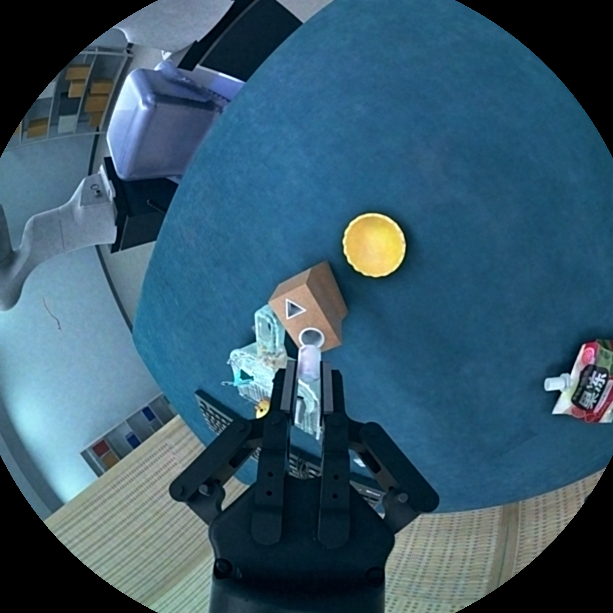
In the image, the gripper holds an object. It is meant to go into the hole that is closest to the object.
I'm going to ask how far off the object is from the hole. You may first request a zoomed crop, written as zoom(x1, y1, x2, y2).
zoom(270, 300, 370, 400)
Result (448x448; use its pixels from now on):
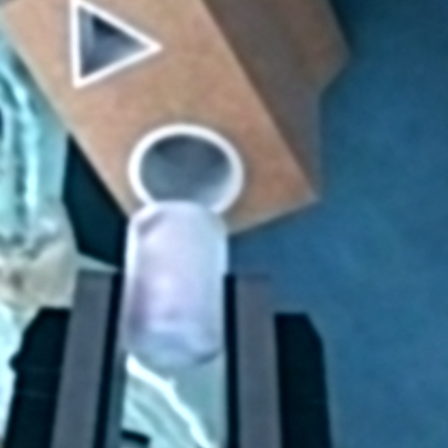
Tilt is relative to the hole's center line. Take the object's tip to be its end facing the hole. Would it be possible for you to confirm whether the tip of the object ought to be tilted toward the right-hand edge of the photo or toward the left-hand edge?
It ought to be tilted toward the right-hand edge.
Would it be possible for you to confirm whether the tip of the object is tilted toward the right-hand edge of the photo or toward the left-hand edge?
It is tilted toward the left-hand edge.
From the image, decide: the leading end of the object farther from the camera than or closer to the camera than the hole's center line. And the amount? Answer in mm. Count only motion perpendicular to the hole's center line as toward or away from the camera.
Closer, 0.1 mm
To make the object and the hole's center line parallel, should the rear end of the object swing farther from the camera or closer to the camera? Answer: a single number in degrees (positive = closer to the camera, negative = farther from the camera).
+22
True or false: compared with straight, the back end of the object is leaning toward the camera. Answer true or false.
false
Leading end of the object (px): (178, 223)
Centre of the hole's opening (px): (185, 174)
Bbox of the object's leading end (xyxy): [129, 197, 226, 246]
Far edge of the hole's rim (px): (179, 212)
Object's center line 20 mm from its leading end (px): (173, 342)
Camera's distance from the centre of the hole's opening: 17.1 cm
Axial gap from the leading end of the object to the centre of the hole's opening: 13.5 mm
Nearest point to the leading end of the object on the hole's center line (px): (177, 223)
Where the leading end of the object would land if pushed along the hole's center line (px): (186, 173)
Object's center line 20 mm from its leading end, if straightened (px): (162, 309)
